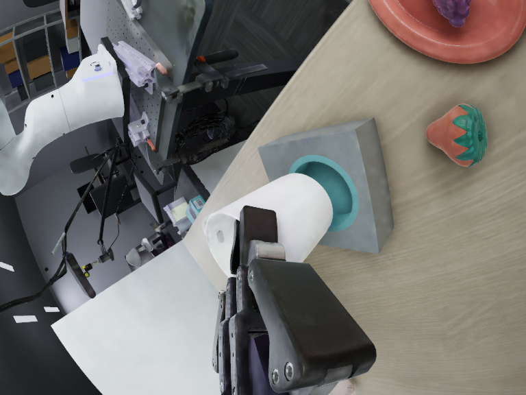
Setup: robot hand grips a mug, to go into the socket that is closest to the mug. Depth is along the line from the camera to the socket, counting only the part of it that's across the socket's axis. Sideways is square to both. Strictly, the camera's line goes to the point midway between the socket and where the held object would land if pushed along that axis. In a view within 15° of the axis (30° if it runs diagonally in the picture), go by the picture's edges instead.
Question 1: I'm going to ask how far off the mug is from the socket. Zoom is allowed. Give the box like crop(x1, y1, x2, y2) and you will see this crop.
crop(230, 120, 370, 260)
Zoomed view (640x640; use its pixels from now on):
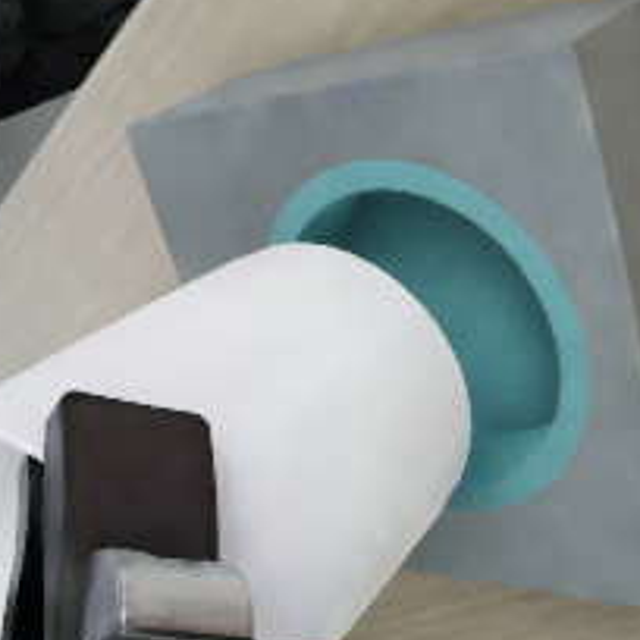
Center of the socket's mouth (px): (413, 346)
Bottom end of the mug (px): (329, 393)
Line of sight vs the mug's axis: 43°
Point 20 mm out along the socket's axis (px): (360, 392)
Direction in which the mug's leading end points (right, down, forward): [0.63, -0.43, 0.65]
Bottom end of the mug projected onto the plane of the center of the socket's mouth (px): (381, 350)
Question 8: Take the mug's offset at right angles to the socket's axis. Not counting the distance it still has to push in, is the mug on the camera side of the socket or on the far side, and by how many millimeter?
On the far side, 8 mm.
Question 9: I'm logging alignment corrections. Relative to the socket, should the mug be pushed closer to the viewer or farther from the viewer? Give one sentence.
It should be pushed closer to the viewer.
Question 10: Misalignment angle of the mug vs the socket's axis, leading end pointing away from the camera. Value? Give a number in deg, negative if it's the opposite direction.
5
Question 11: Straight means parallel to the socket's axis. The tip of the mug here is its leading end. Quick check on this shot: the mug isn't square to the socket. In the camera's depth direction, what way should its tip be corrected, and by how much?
Toward the camera, 5°
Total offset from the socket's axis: 9 mm
